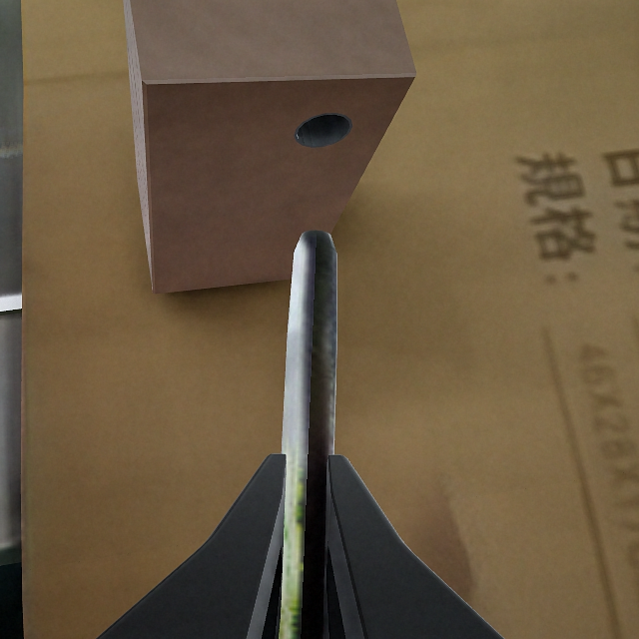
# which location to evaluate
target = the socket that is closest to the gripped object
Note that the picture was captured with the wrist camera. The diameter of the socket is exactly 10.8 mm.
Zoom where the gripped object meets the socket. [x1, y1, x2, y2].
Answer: [160, 100, 470, 410]
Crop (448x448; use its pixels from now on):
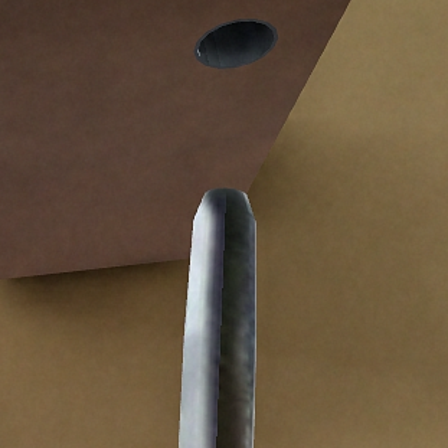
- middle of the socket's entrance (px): (236, 44)
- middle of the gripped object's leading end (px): (225, 193)
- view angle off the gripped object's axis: 66°
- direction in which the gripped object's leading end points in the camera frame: [0.03, -0.96, 0.29]
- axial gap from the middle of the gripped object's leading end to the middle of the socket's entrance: 21 mm
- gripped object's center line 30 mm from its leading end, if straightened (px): (272, 409)
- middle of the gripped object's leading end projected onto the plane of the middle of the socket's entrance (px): (196, 57)
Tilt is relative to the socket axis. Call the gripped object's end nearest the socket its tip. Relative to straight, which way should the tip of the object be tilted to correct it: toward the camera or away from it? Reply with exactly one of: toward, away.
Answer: toward
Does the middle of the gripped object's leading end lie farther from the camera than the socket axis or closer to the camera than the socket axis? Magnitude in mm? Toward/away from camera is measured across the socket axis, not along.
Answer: farther, 1 mm
